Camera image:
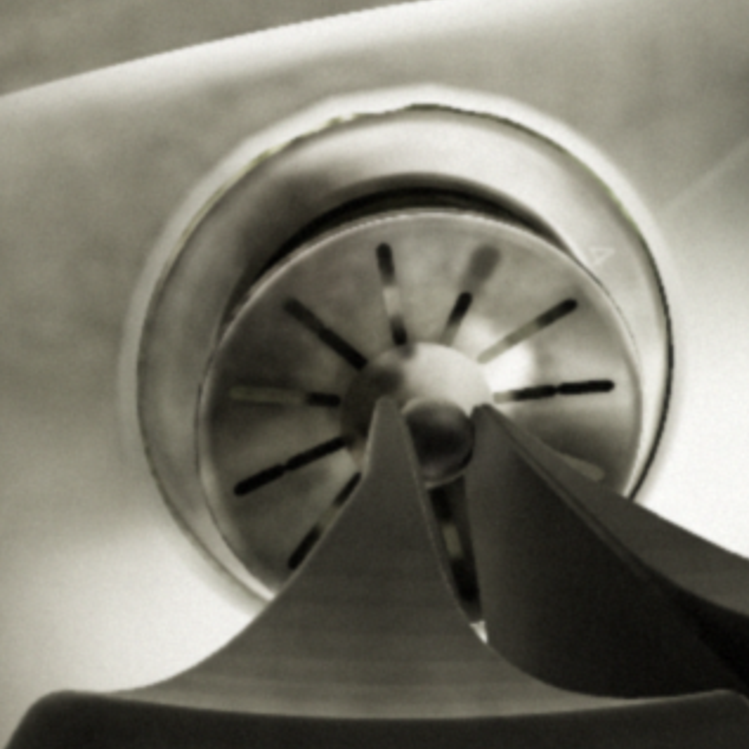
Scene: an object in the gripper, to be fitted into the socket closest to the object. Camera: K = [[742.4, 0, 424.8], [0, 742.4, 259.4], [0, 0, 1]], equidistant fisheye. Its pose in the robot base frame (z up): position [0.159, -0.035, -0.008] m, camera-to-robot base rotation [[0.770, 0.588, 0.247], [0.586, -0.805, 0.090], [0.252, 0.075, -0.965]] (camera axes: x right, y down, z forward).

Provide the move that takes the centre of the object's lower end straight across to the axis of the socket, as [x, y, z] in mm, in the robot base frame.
[2.1, 4.3, 0.0]
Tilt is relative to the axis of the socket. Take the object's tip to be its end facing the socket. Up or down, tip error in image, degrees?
Up 4°
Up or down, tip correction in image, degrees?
Down 4°
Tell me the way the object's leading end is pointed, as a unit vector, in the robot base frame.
[0.03, 0.10, -0.99]
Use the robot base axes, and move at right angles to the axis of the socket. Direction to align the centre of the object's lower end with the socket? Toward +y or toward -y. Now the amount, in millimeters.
4 mm +y
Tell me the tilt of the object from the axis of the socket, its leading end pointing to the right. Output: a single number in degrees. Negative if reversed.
5
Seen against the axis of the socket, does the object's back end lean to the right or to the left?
left
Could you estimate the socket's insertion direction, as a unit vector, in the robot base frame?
[0.00, 0.00, -1.00]
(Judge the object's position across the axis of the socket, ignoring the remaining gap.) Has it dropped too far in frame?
Yes
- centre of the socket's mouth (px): [430, 395]
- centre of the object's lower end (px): [416, 414]
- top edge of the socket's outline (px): [430, 95]
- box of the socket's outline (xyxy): [128, 99, 679, 645]
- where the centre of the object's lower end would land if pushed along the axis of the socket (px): [409, 407]
